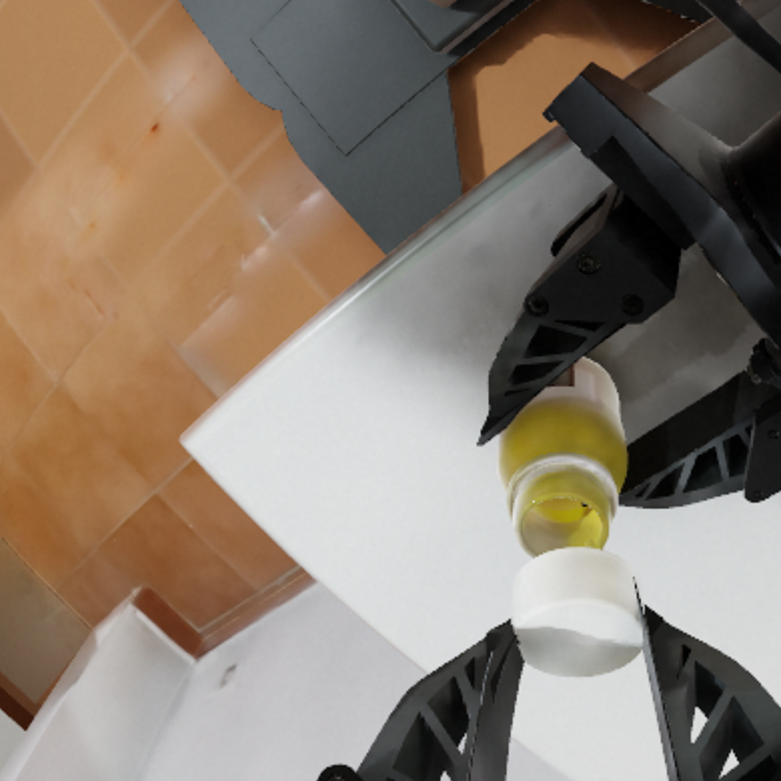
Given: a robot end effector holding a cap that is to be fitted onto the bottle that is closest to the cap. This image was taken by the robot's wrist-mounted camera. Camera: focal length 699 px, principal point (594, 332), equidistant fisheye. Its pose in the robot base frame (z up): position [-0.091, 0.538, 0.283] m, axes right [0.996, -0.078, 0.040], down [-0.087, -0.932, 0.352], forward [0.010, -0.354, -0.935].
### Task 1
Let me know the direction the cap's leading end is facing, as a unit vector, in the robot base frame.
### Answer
[0.01, 0.14, -0.99]

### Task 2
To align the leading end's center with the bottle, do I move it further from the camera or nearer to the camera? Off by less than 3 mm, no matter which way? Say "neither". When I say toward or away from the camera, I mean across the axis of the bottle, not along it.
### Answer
neither

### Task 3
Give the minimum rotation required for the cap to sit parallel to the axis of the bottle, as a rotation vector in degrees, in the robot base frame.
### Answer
[-8, 0, 0]

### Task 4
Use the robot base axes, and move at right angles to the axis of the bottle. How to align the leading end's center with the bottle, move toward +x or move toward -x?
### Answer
-x

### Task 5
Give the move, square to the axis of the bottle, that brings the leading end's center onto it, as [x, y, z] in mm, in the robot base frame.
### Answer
[-2.9, 0.3, 0.0]

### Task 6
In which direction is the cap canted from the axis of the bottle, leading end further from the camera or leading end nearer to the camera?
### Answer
nearer

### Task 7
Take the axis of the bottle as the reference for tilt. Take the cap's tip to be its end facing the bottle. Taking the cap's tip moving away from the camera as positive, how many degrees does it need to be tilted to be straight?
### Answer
8°

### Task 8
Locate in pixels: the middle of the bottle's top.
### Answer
(564, 534)

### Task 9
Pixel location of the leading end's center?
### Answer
(577, 589)

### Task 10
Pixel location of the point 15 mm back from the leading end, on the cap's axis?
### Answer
(579, 638)

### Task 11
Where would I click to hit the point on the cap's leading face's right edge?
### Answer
(641, 587)

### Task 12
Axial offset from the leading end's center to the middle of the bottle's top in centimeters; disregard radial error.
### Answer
2.29 cm

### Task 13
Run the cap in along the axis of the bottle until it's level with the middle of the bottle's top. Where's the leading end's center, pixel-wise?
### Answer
(575, 534)

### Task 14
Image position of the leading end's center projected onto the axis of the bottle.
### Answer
(565, 589)

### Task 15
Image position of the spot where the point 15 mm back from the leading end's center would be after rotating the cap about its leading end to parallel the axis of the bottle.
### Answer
(578, 632)
